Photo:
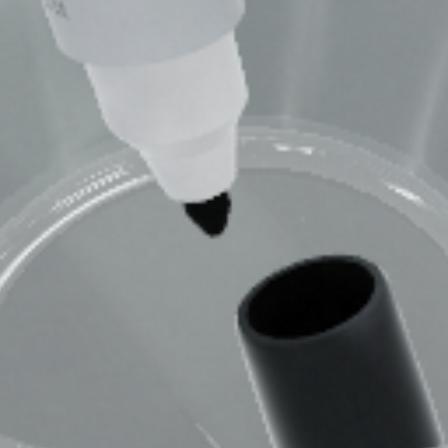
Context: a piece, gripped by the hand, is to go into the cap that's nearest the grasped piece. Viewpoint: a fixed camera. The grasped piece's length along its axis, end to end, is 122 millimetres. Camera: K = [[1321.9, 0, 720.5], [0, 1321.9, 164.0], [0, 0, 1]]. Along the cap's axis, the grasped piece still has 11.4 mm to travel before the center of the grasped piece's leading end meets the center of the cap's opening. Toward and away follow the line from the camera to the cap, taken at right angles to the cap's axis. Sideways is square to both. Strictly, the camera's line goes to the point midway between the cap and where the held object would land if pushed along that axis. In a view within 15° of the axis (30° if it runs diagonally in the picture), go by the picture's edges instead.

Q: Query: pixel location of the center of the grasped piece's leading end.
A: [216, 233]
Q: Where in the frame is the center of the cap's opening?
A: [311, 297]
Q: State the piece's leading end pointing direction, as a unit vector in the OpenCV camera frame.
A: [0.01, 0.81, 0.59]
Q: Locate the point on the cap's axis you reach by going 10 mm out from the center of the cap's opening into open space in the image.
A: [284, 219]
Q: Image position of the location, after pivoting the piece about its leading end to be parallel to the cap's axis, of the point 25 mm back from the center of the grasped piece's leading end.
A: [130, 3]
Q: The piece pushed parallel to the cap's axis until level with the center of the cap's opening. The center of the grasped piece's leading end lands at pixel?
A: [249, 323]
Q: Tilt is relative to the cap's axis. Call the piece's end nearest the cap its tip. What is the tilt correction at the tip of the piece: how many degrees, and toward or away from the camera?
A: 6° toward the camera
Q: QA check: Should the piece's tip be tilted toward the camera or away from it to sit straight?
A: The tip should be tilted 6° toward the camera.
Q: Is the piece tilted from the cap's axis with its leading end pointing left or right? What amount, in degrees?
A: left, 3°
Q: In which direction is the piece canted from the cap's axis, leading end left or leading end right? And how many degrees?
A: left, 3°
